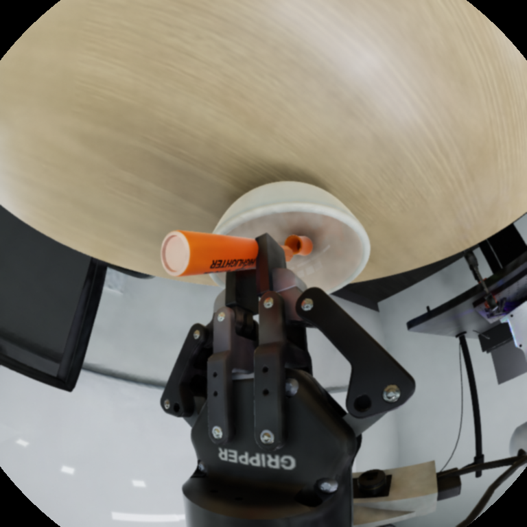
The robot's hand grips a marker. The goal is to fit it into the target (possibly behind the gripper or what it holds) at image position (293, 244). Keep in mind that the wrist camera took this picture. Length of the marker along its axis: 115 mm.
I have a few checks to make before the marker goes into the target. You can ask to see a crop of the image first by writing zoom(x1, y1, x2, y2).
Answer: zoom(240, 200, 340, 300)
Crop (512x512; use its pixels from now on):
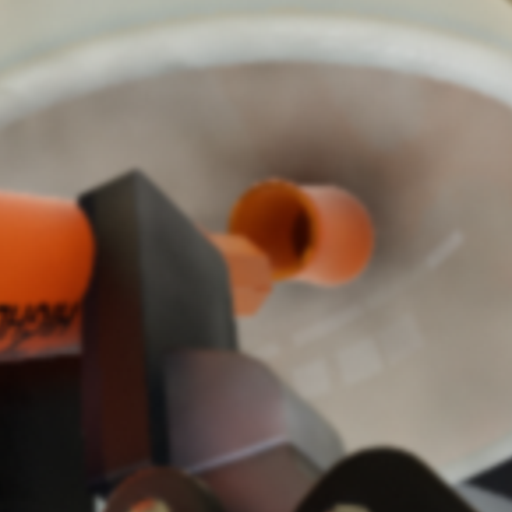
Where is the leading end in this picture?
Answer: [233, 278]
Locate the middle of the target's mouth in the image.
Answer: [271, 230]
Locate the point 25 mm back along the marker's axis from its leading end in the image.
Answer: [168, 277]
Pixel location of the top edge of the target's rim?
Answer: [273, 187]
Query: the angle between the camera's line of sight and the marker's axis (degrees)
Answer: 21
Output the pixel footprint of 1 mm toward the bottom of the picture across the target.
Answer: 5.7
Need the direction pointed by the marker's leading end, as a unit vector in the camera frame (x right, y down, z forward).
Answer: [0.45, -0.03, 0.89]
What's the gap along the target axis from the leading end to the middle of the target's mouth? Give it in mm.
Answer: 20.0 mm
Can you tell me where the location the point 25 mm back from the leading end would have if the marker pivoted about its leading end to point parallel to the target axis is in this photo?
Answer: [156, 278]
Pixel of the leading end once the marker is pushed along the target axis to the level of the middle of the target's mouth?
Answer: [282, 278]
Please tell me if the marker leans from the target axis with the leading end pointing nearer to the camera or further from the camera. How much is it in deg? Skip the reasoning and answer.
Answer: 4 degrees further
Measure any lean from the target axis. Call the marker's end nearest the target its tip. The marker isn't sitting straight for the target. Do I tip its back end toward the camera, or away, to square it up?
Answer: Away
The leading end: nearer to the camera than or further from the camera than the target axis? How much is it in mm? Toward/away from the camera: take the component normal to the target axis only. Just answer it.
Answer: 2.5 mm nearer
